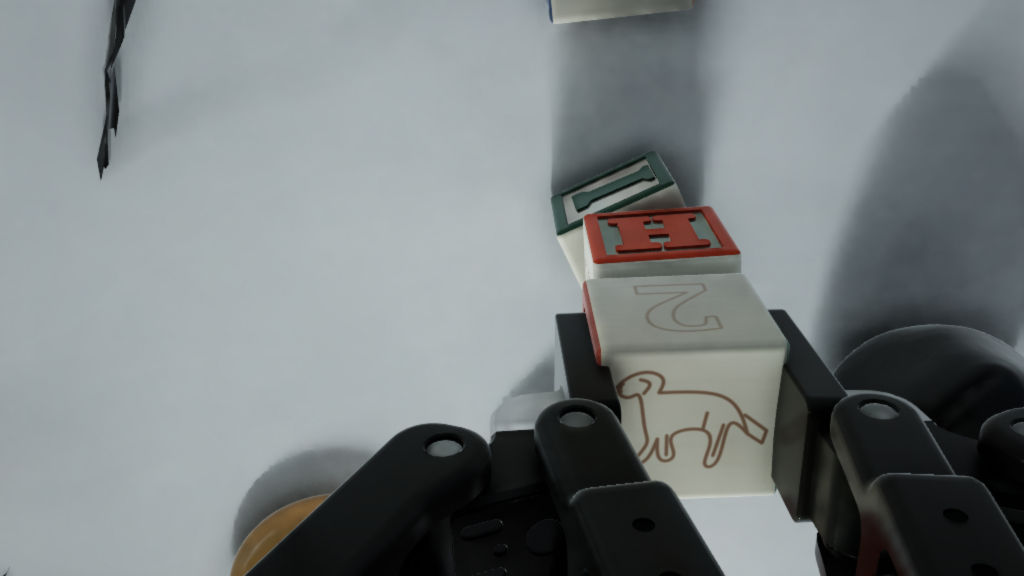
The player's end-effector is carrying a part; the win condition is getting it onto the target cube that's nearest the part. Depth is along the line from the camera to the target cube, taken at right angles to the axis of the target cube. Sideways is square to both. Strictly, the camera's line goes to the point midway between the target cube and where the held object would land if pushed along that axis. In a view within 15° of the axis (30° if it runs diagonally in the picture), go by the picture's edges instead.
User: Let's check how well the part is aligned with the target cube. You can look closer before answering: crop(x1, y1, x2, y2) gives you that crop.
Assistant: crop(500, 180, 830, 510)
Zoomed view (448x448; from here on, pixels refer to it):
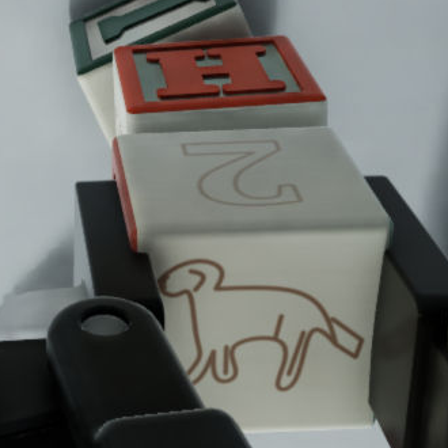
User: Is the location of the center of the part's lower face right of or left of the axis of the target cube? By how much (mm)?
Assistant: 2.5 mm left
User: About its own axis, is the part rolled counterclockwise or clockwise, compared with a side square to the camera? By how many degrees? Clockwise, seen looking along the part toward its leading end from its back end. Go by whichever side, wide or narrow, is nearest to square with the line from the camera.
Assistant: 20° clockwise
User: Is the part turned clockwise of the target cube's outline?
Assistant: Yes.
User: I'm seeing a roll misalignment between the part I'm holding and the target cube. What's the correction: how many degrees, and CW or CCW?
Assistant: 2° CCW
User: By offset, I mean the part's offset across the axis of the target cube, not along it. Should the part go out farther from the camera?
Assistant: Yes
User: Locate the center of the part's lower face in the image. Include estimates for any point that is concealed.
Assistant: [219, 223]
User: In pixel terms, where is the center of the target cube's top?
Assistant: [228, 199]
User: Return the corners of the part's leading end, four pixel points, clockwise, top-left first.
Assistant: [110, 131], [333, 123], [321, 309], [111, 317]
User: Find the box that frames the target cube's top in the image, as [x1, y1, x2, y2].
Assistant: [125, 96, 330, 295]
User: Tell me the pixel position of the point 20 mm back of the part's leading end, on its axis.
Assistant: [245, 291]
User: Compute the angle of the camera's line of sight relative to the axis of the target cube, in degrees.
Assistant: 27
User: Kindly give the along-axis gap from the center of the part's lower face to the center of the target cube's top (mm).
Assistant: 9.2
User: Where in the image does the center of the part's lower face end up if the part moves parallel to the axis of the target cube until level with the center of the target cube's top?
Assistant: [209, 196]
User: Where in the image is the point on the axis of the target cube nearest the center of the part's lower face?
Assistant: [238, 227]
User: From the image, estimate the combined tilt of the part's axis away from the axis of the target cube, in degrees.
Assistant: 1
